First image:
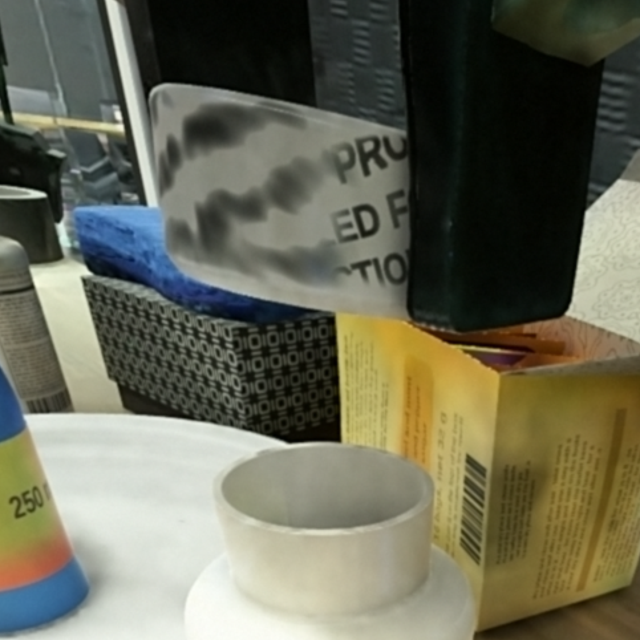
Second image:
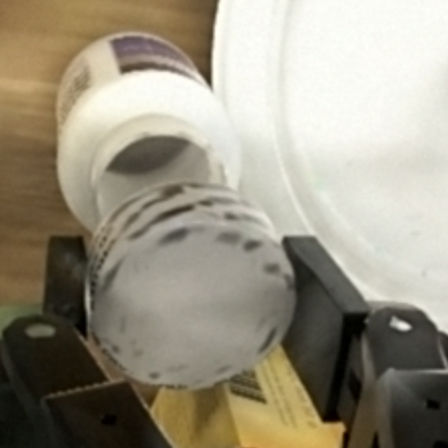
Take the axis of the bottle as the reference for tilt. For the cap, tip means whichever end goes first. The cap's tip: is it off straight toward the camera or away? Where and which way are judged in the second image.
Toward, by 6°.
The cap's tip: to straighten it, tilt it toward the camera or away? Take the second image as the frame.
Away, by 6°.
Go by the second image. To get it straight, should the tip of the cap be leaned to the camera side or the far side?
Lean it 6° to the far side.
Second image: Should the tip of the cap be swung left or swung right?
It should be swung left.
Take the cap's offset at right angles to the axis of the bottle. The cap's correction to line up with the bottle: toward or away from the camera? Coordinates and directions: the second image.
Toward
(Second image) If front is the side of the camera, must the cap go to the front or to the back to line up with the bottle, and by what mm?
To the front, 5.5 mm.
